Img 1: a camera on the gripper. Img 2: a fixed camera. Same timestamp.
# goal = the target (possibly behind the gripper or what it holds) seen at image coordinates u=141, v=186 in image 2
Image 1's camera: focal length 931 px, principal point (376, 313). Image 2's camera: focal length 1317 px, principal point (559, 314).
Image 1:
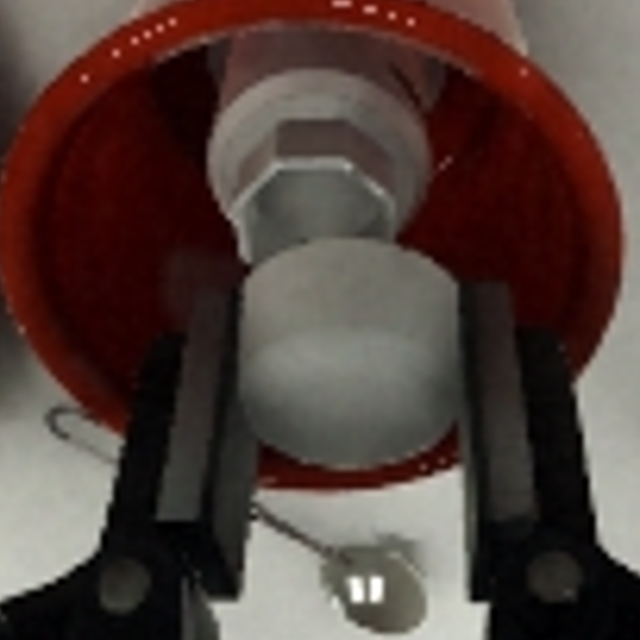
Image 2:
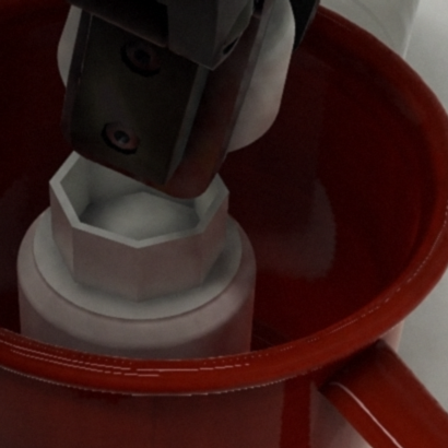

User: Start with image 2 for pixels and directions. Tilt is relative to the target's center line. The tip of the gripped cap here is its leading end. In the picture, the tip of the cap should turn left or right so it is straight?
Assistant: right
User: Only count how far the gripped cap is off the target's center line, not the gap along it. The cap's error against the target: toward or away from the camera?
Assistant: Away
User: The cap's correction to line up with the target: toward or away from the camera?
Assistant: Toward
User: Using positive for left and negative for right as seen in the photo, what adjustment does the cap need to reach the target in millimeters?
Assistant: +4.1 mm
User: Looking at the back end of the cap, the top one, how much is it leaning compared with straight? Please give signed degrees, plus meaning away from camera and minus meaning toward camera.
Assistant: -6°
